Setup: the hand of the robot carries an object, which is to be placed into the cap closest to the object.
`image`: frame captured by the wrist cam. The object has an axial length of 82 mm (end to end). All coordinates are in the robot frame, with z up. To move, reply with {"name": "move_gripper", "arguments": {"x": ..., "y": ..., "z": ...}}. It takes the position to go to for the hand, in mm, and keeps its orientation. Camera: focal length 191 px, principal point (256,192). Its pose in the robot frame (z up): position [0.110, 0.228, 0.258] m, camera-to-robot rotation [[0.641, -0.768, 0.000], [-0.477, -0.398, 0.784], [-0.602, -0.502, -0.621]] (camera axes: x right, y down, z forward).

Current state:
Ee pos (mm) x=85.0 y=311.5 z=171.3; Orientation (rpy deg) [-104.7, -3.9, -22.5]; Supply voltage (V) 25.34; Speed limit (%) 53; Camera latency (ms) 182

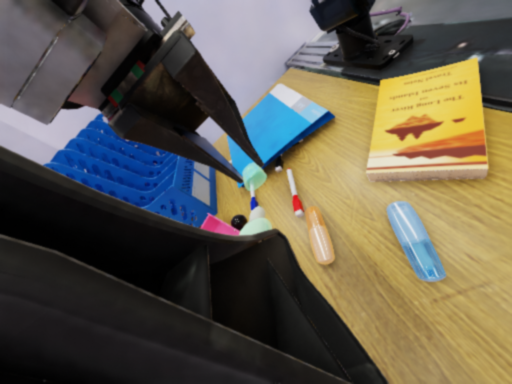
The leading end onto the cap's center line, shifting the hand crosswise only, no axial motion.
{"name": "move_gripper", "arguments": {"x": 93.4, "y": 310.1, "z": 173.9}}
